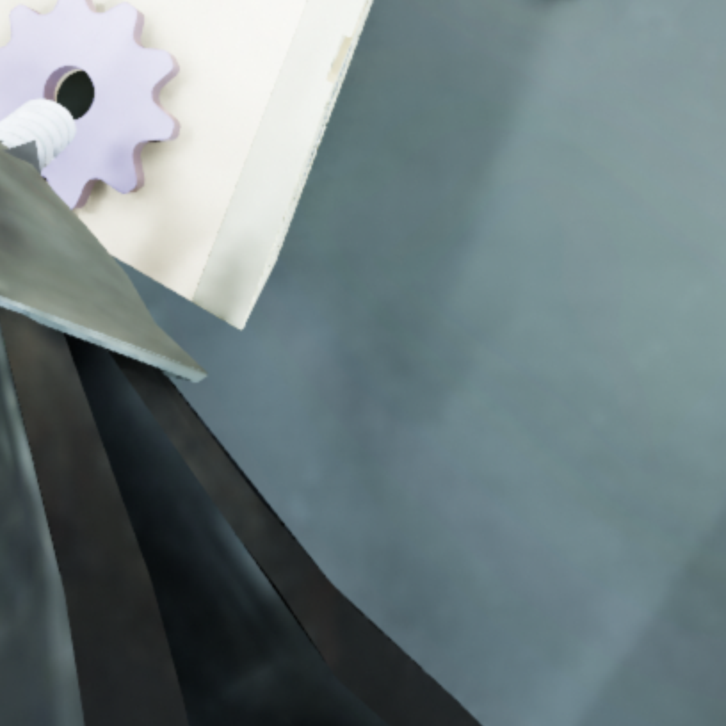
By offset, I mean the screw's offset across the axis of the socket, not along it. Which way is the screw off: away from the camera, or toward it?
toward

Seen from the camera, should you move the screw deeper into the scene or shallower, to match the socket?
Deeper

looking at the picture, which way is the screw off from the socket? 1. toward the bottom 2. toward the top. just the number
1

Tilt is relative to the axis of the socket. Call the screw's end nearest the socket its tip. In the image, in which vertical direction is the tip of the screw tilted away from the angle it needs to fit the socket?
Up

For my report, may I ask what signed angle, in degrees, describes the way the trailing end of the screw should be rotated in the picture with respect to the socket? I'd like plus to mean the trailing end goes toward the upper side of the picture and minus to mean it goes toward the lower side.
+21°
